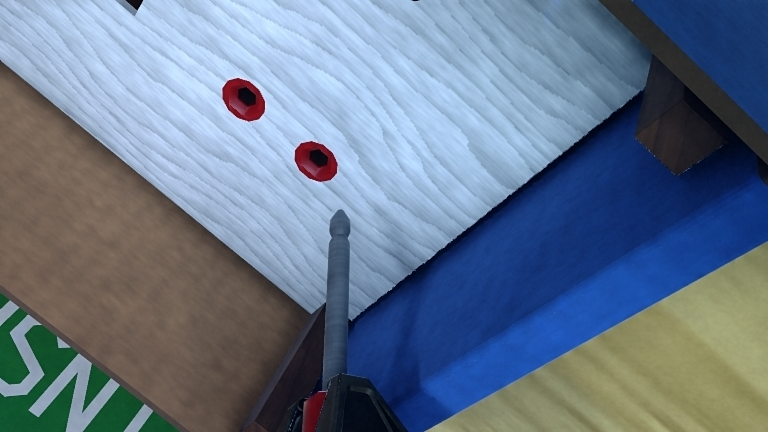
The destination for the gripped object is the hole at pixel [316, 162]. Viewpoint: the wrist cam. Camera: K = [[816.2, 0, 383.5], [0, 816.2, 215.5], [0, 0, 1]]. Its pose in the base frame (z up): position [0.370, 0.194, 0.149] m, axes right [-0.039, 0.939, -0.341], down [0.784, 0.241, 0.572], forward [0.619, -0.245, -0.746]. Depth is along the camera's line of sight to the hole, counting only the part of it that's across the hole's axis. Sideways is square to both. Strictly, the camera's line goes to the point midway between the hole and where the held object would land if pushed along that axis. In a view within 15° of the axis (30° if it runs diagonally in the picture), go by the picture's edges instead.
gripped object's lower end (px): [340, 211]
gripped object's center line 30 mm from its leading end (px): [335, 347]
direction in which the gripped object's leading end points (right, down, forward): [-0.01, -0.77, 0.64]
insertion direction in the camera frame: [0.34, -0.57, 0.75]
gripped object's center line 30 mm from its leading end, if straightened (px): [271, 314]
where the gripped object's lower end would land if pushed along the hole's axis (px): [373, 162]

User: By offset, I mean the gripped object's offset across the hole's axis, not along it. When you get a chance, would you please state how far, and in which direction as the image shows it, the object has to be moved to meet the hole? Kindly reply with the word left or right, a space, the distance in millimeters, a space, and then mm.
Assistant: left 10 mm

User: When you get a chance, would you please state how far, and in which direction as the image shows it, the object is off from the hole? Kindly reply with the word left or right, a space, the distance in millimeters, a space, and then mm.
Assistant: right 10 mm

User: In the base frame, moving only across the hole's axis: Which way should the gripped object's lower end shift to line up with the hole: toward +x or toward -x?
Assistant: +x

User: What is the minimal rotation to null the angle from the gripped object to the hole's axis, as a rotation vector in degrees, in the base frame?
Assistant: [21, -12, 0]

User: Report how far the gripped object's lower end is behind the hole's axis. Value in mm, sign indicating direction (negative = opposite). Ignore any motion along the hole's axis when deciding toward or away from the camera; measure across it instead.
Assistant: -9

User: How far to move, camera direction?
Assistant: 9 mm away from the camera.

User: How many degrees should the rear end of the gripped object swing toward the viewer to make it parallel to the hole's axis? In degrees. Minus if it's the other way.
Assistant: +1

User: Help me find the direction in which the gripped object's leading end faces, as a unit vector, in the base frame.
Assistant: [-0.21, -0.35, -0.91]

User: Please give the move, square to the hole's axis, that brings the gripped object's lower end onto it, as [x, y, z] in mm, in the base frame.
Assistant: [3.3, -13.0, 0.0]

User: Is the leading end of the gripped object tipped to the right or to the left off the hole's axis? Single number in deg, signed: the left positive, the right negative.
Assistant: +24

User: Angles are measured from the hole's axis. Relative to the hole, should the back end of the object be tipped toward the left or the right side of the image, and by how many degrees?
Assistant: Toward the left side, 24 degrees
